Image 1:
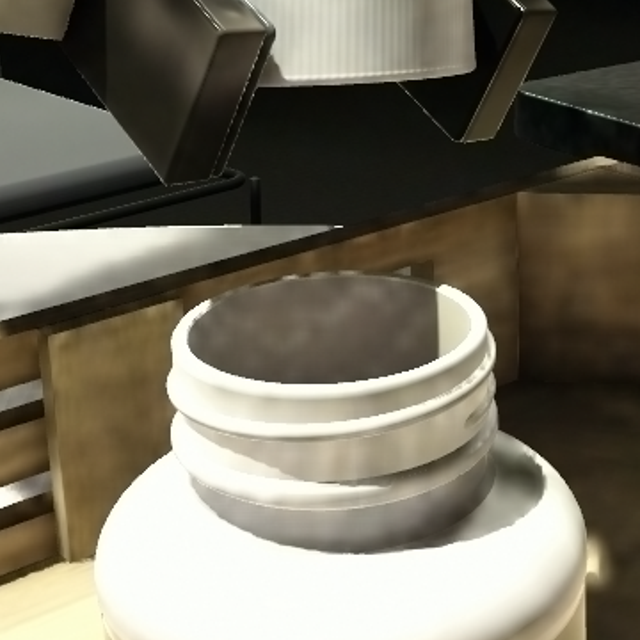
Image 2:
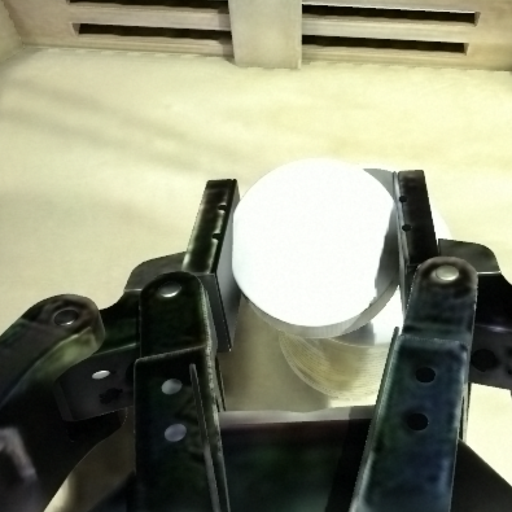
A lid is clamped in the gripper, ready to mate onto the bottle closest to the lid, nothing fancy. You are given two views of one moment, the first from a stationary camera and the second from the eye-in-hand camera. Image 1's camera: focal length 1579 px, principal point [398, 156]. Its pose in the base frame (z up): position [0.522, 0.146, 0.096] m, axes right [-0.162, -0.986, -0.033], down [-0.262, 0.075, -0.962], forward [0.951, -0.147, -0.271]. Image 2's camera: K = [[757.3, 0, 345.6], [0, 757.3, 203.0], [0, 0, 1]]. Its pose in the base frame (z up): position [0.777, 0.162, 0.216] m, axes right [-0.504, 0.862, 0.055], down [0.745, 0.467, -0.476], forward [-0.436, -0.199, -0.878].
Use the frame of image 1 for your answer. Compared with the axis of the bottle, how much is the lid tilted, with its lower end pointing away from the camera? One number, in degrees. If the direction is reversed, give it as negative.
-9

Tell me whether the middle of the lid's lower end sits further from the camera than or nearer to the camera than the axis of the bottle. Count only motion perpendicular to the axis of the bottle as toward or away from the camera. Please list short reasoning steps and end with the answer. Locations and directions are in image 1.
Image 1: lower end at [312, 73], bottle at [329, 323]
Image 2: lower end at [318, 253], bottle at [374, 216]
Let g be the gap along the axis, d the offset away from image 1's camera, and s the offset to the right in image 1
s ≈ -0.6 mm
In image 1 it looks 30.6 mm out along the axis: 0.93 g + 0.37 d = 30.6
In image 2 it looks -11.2 mm out along the axis: 0.47 g - 0.8 d + 0.38 s = -11.2
Solving: g = 22.2 mm, d = 26.8 mm
So: Further

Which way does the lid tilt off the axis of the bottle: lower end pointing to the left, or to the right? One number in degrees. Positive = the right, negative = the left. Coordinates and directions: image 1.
-1

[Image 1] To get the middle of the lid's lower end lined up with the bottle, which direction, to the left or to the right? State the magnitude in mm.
Right, 0.6 mm

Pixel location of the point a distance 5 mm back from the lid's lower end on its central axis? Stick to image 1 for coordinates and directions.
[310, 33]

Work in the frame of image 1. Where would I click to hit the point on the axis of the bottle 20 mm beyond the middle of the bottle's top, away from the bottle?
[321, 148]

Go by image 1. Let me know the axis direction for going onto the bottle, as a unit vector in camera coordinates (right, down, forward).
[0.03, 0.96, 0.27]

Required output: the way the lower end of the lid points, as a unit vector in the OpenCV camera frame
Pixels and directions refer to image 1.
[0.03, 0.99, 0.12]

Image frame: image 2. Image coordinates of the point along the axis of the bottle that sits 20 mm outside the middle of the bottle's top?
[380, 179]

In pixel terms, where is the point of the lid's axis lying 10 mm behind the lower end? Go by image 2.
[315, 240]

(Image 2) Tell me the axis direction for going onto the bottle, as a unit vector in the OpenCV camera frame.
[-0.06, 0.48, 0.88]

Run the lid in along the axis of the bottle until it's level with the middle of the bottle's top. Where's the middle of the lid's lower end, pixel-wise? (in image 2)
[316, 289]

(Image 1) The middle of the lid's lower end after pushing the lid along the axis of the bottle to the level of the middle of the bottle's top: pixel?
[320, 245]

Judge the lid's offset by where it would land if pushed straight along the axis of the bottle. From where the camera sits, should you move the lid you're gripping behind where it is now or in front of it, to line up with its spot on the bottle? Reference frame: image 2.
Behind

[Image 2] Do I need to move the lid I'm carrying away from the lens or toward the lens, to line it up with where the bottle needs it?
I need to move it away from the lens.
